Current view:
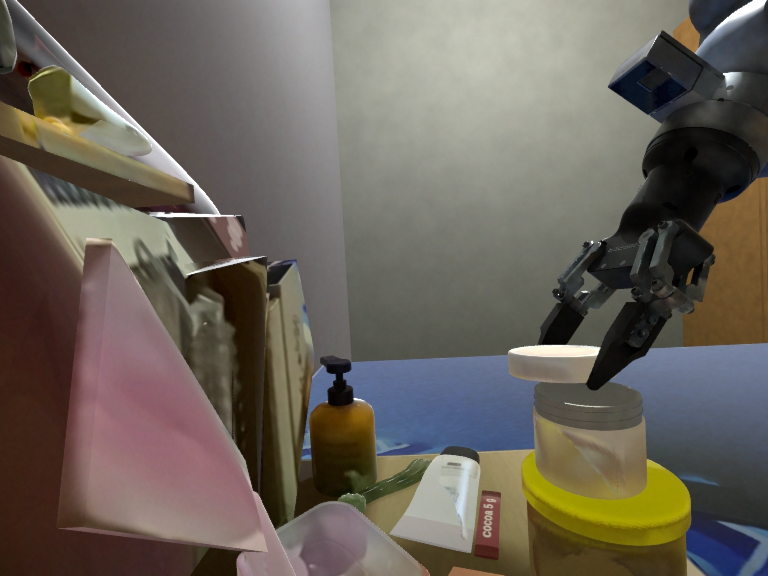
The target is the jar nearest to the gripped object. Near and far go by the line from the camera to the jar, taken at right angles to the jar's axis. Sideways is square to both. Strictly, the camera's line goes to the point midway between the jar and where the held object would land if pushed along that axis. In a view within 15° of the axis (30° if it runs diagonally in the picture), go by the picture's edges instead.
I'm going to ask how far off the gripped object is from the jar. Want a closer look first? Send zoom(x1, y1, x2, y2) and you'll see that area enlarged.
zoom(450, 280, 700, 530)
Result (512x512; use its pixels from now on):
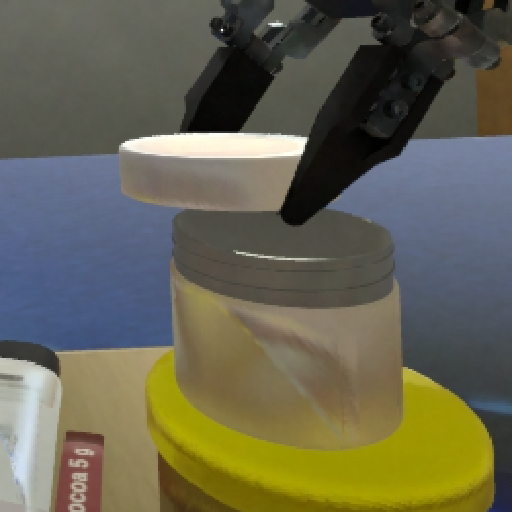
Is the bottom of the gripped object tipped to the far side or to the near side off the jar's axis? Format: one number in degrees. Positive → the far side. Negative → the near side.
-4
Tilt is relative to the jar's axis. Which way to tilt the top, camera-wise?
Toward the camera.
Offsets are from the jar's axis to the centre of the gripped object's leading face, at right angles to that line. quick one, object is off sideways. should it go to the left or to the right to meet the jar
to the right
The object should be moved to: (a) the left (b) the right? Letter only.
b
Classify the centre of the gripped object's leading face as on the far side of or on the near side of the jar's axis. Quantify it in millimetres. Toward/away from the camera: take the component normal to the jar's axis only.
17 mm to the far side
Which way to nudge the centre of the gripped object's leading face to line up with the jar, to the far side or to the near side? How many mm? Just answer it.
17 mm to the near side
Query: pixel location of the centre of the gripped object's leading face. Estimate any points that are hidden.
x=225, y=190
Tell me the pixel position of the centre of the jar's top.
x=276, y=227
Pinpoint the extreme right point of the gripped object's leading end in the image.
x=340, y=193
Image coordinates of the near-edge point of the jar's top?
x=280, y=259
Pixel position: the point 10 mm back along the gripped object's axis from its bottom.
x=223, y=161
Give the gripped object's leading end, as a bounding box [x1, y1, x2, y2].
[121, 174, 341, 211]
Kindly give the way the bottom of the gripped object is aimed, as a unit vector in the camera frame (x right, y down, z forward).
[0.05, 1.00, -0.04]
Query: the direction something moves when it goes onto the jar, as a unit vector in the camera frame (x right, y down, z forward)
[0.06, 1.00, 0.03]
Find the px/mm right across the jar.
3.5
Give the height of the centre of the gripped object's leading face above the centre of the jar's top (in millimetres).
7
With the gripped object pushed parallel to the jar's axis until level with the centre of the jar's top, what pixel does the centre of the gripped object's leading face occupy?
x=226, y=209
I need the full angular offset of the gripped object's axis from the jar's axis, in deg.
4
